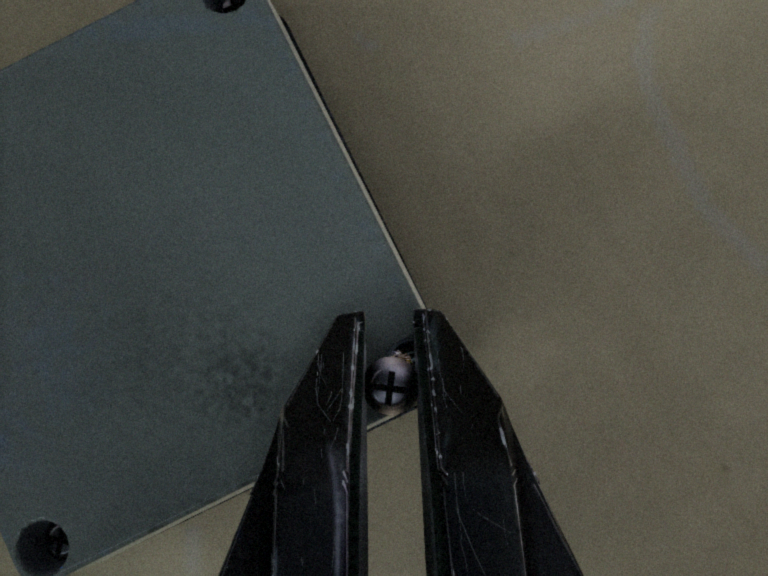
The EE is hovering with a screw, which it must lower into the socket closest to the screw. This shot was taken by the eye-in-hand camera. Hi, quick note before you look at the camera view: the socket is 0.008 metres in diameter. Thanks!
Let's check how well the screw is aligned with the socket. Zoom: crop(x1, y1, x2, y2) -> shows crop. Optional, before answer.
crop(340, 310, 480, 450)
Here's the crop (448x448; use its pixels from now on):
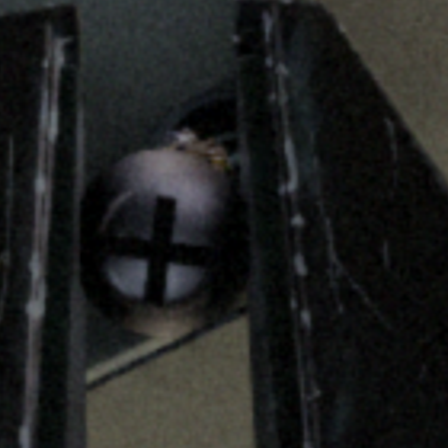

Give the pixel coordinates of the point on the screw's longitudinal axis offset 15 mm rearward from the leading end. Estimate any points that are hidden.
(172, 217)

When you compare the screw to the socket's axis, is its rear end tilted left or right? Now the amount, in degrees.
1 degree right

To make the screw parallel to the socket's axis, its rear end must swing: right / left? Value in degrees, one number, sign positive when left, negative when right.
1

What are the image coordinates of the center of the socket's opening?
(226, 175)

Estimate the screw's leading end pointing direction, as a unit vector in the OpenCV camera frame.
[0.06, -0.04, 1.00]

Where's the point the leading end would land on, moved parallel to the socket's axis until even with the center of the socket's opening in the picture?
(189, 171)

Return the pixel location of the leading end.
(188, 171)

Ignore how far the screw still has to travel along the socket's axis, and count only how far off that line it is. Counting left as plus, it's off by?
1.8 mm

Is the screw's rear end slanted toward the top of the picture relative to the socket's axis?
no

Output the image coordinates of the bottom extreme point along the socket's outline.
(226, 263)

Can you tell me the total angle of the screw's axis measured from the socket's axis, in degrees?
8
